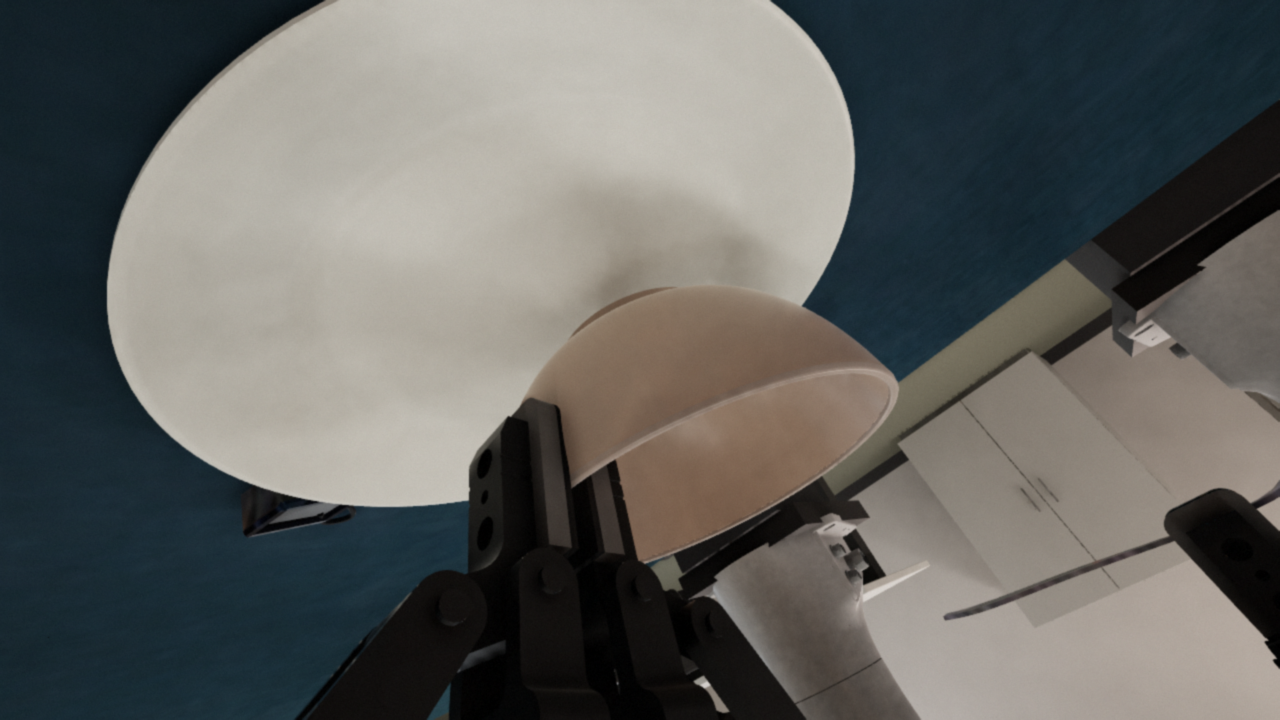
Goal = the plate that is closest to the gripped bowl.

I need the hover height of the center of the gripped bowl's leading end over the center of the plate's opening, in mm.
3.9

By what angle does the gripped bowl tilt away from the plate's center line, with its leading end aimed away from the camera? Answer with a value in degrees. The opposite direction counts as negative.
-1

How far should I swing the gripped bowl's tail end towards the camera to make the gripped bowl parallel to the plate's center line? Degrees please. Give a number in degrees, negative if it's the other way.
1

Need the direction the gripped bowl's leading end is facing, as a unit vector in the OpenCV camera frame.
[-0.38, -0.79, 0.49]

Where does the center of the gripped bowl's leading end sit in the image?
(636,342)

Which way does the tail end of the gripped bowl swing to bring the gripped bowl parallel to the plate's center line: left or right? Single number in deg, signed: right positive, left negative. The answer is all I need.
2

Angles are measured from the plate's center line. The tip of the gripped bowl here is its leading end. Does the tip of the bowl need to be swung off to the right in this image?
No.

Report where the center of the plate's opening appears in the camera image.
(557,333)

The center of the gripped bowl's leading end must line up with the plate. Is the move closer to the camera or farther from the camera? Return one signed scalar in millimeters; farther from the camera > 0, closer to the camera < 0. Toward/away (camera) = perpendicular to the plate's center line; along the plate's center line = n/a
-18.8

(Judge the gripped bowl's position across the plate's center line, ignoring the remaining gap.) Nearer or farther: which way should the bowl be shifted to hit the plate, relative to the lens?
Nearer

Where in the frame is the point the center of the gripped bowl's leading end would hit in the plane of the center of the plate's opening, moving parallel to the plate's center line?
(632,334)

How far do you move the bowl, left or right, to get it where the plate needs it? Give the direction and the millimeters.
21.8 mm left

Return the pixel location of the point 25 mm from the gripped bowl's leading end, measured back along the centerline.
(666,404)
